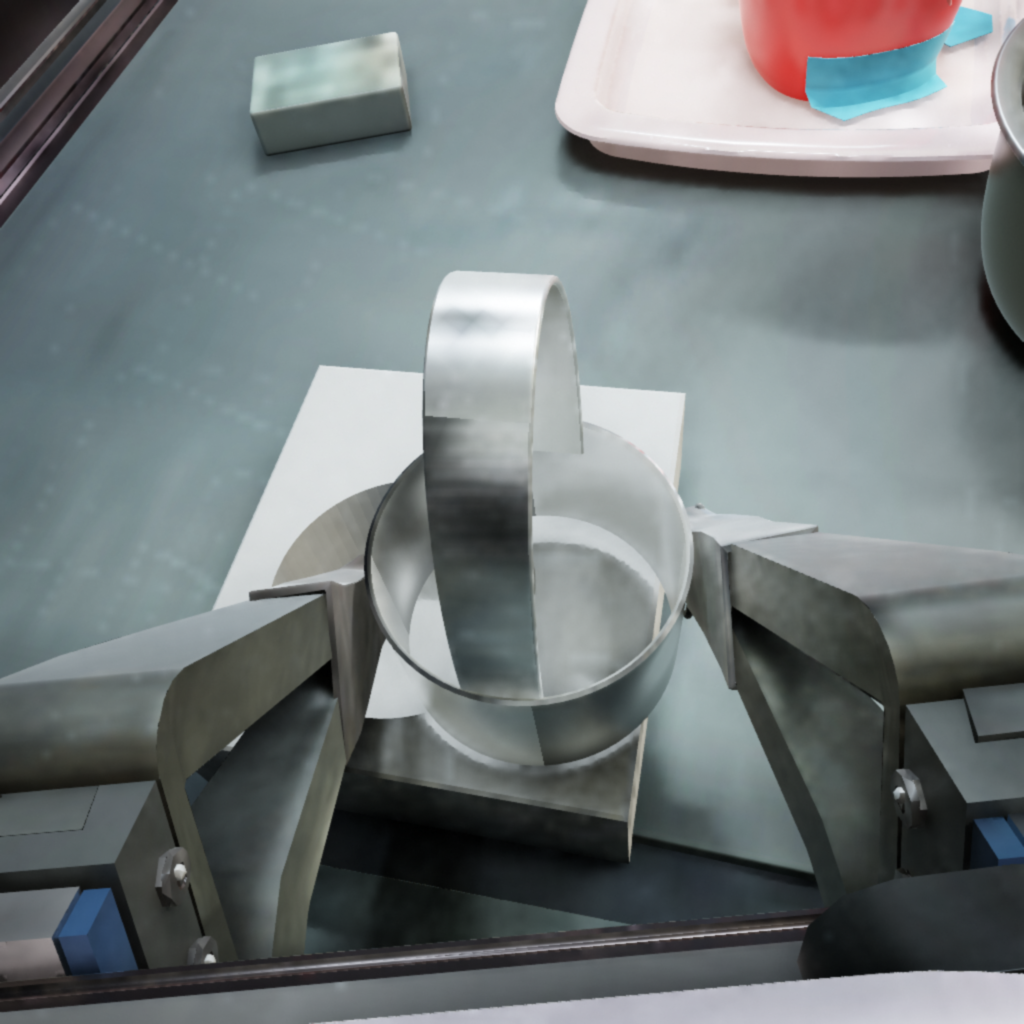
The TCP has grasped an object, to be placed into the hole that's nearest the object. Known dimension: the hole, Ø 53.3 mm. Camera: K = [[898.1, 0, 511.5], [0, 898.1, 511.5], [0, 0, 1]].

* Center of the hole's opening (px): (400, 589)
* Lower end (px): (539, 629)
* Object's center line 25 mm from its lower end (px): (529, 565)
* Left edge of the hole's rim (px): (268, 632)
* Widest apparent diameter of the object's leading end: 273 px
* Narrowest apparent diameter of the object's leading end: 252 px
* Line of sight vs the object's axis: 23.9°
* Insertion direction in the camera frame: [0.12, 0.57, 0.82]
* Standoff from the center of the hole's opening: 3 mm
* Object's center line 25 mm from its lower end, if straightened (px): (525, 557)
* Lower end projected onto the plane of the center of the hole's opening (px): (541, 637)

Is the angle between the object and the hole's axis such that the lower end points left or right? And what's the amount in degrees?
0.1° left

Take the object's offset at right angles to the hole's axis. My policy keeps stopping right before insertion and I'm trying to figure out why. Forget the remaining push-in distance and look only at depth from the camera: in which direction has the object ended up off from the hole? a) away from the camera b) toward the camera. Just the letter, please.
b

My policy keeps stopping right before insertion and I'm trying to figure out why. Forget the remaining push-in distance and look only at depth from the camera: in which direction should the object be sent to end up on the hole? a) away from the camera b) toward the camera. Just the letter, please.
a

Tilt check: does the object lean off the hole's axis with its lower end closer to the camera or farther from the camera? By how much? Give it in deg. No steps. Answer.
3.9° farther
